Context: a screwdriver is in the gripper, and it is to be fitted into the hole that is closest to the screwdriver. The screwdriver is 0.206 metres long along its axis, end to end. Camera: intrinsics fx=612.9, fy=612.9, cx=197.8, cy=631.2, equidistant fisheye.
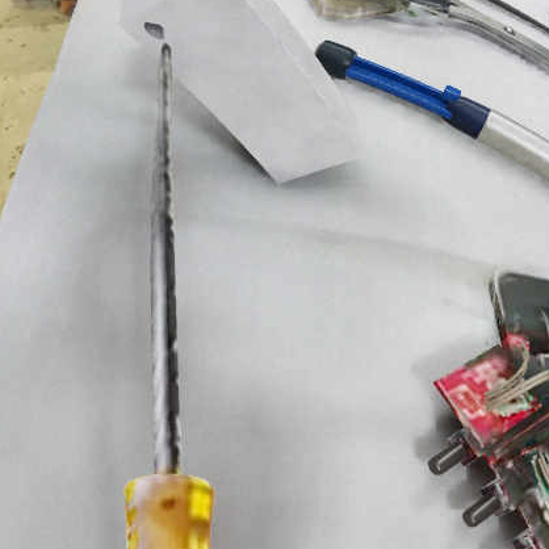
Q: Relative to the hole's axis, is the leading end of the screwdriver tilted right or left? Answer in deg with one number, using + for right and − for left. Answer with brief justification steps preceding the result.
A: Leading end at (166, 44)
50 mm back along its center line: (163, 165)
If it were straight, that would be at (159, 158)
The difference has a component of 4.5 px right
At about 4.47 px/mm, that's 4.5 / 4.47 = 1.0 mm
Its back end leans asin(1.0 / 50) = 1° that way, so its leading end points left
Answer: -1

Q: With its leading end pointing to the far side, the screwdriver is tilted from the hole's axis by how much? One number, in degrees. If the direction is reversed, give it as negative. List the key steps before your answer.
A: Leading end at (166, 44)
50 mm back along its center line: (163, 165)
If it were straight, that would be at (159, 158)
The difference has a component of 7.2 px to the far side
At about 2.89 px/mm, that's 7.2 / 2.89 = 2.5 mm
Its back end leans asin(2.5 / 50) = 3° that way, so its leading end points to the near side
Answer: -3

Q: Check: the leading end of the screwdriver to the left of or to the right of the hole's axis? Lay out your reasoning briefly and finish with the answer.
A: Leading end at (166, 44), hole at (155, 30)
Gap along the axis ≈ 8.7 mm
Pushed straight in, it lands at (167, 29)
Its miss has a component of 12.1 px right
Scale that way ≈ 3.67 px/mm
Offset = 12.1 / 3.67 = 3.3 mm
Answer: Right
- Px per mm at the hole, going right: 3.7
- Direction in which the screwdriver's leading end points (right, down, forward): [-0.01, -1.00, -0.03]
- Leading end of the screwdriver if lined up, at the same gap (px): (153, 45)
